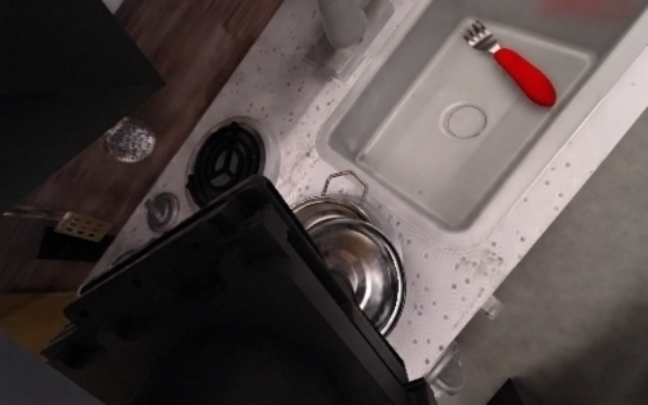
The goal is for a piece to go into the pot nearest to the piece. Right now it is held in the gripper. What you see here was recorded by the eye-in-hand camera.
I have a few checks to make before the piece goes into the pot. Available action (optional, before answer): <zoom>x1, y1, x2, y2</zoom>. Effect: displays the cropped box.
<zoom>150, 25, 530, 405</zoom>
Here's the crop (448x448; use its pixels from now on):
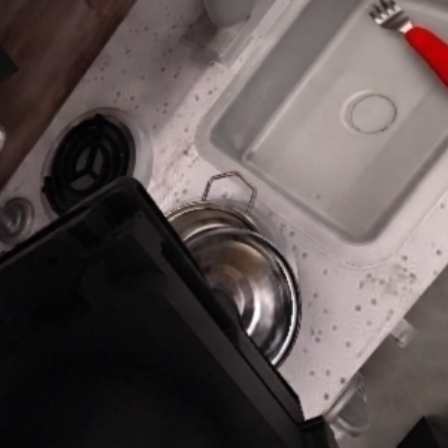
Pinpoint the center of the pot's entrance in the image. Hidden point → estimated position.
[197, 275]
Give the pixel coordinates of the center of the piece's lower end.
[221, 303]
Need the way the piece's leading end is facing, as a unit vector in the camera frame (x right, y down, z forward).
[0.39, 0.25, 0.88]
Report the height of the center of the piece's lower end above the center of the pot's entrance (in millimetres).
8.4
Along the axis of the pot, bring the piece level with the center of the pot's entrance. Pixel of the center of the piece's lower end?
[226, 303]
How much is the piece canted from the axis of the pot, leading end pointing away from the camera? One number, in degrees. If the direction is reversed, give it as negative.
+1
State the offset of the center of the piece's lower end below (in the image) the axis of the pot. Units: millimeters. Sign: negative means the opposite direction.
+14.9
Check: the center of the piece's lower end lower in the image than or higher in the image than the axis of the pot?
Lower
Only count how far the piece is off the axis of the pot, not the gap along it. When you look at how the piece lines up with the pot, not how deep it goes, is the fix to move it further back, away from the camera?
Yes
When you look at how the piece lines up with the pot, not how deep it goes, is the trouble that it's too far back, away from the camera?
No
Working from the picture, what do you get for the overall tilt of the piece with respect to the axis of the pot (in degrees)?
1
